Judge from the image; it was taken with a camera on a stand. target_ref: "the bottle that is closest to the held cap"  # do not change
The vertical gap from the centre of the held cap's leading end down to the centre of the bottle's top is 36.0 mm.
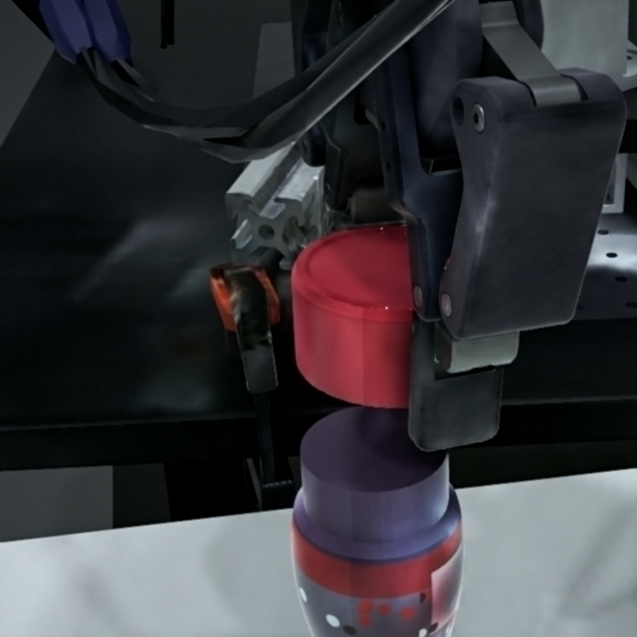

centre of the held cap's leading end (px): (394, 357)
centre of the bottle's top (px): (373, 446)
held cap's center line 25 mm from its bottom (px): (393, 271)
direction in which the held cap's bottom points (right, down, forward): [0.03, 0.88, 0.47]
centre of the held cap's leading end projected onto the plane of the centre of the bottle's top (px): (396, 466)
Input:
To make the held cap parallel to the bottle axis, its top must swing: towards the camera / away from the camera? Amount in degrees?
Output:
towards, 3°
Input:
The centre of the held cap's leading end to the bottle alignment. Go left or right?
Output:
left
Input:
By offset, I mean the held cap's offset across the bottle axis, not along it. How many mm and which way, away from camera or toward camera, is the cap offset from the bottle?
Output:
10 mm toward the camera.
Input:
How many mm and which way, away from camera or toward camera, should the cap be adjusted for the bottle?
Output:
10 mm away from the camera.
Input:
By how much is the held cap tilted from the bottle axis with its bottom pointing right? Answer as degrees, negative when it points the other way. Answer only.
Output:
-1
